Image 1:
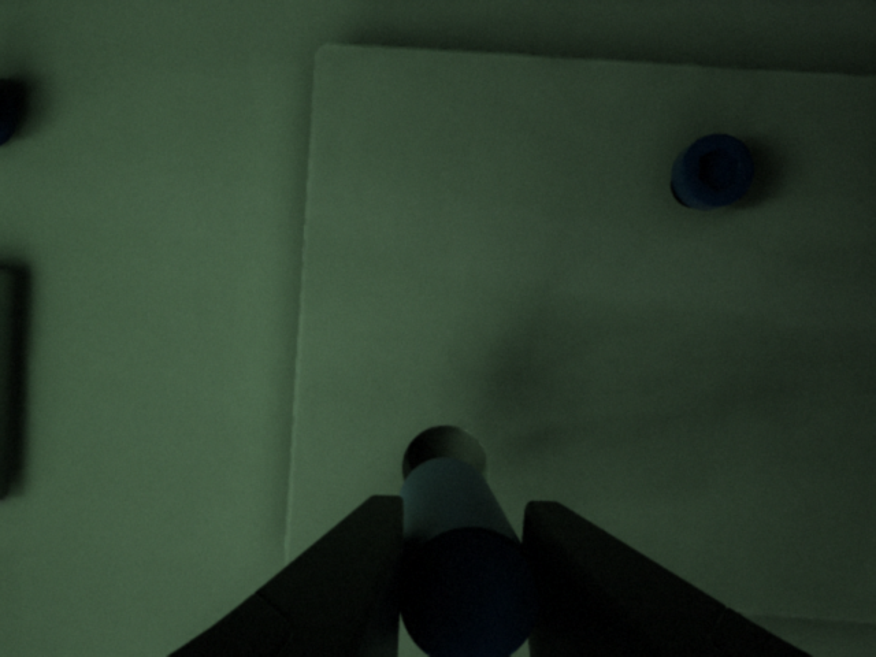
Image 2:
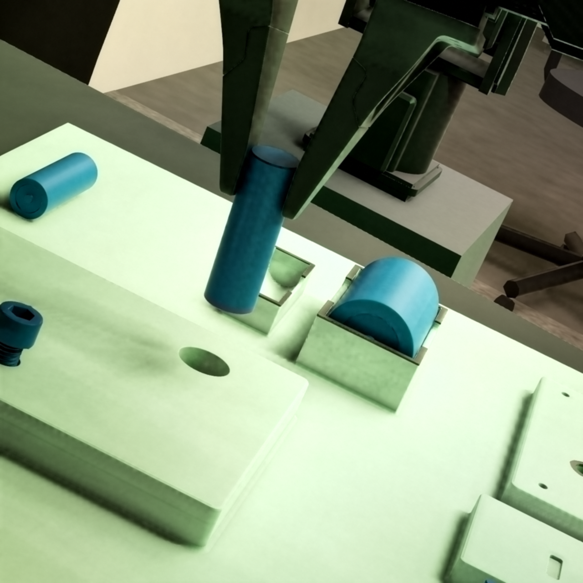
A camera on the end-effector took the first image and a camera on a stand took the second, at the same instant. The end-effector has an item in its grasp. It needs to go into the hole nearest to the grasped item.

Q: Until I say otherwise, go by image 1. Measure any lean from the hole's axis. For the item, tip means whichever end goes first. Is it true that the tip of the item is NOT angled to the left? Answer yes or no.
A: no
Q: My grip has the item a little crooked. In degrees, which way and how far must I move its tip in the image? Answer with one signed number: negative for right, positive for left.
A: -5°
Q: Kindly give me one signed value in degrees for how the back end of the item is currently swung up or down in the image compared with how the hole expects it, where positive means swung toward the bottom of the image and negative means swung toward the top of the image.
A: -3°
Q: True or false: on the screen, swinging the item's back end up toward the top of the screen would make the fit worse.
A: True
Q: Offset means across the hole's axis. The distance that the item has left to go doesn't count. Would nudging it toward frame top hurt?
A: No
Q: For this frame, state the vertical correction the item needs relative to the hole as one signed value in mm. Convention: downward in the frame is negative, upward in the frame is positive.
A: +2 mm
